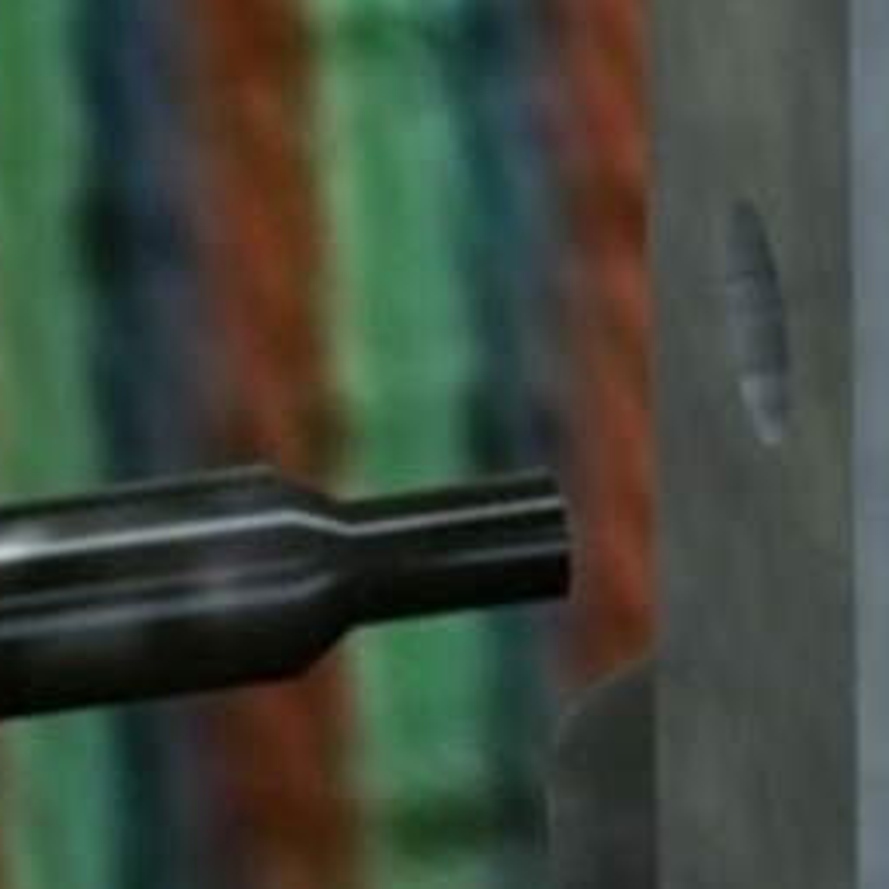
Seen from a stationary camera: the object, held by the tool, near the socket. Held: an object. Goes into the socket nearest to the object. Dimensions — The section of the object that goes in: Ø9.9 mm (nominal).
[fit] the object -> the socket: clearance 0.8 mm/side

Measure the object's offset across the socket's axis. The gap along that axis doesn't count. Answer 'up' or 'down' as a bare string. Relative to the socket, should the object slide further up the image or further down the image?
up

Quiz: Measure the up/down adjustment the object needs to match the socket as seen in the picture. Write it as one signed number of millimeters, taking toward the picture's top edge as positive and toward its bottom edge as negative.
+8.5 mm

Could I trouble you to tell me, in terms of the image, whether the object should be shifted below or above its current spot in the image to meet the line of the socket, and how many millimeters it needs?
Above, 8.5 mm
